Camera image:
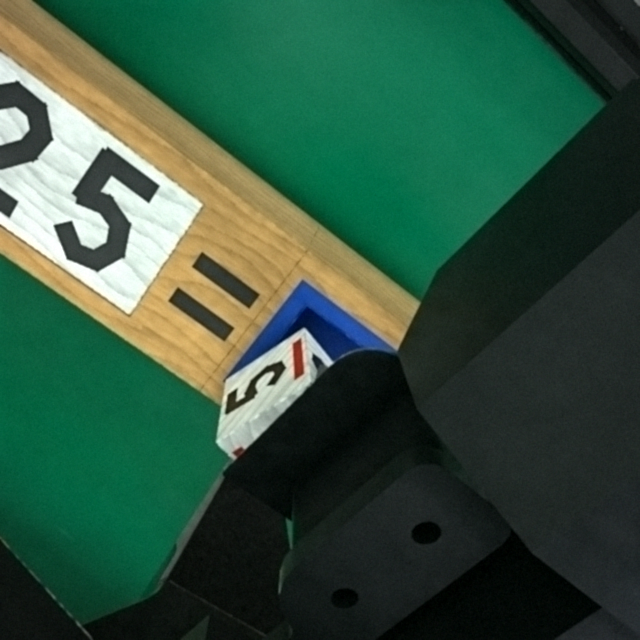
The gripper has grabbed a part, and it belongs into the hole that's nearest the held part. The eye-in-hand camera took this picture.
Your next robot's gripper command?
Tilt the part's tail end 10° left and 4° toward the camera, pivoting on its leading end. Turn it 18° counterclockwise, as seen from its tail end. Shift the part 6 mm right and 4 mm toward the camera. Then guide it straight in.

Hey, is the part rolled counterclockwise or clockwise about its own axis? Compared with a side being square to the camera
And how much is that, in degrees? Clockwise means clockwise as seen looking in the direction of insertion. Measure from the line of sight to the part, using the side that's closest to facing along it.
34° counterclockwise
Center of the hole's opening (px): [316, 372]
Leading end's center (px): [293, 387]
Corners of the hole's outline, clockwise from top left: [306, 305], [388, 366], [326, 434], [247, 379]
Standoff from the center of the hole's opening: 6 mm
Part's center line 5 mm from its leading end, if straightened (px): [291, 394]
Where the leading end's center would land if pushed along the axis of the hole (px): [295, 379]
